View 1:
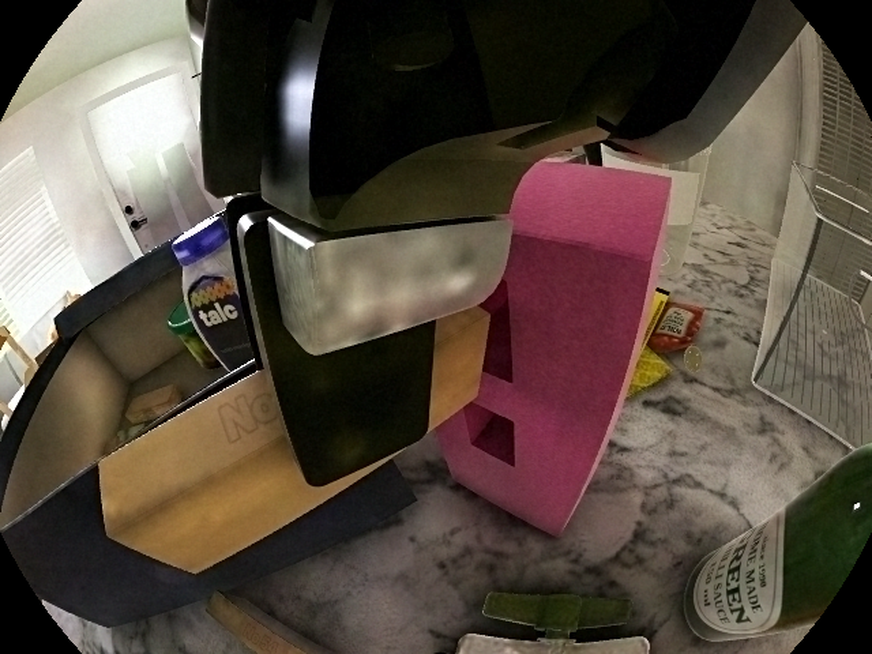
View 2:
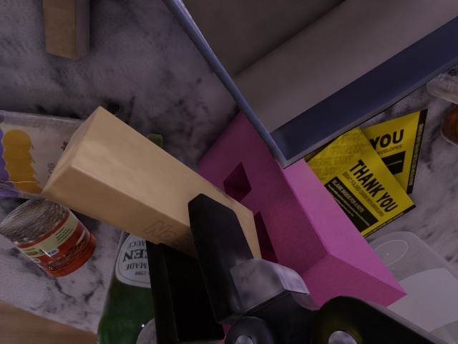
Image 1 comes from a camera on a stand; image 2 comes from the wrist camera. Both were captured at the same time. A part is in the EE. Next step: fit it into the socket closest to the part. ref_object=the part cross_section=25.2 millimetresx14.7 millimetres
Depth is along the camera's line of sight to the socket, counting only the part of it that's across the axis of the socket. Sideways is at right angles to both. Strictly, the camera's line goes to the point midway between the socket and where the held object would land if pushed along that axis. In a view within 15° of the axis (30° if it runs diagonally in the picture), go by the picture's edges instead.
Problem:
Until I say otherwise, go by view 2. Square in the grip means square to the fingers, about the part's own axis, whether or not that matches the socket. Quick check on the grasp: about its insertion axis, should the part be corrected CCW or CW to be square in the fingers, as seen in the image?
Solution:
CCW
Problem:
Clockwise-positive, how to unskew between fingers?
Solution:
-9°
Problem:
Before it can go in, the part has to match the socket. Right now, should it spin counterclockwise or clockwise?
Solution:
counterclockwise
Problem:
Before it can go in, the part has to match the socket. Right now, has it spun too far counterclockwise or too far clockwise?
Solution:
clockwise
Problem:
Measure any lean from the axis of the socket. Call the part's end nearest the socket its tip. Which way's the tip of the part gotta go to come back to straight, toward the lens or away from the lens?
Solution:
Toward
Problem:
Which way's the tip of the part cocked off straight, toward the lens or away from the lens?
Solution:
Away
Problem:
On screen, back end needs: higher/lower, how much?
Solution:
Lower, 3°
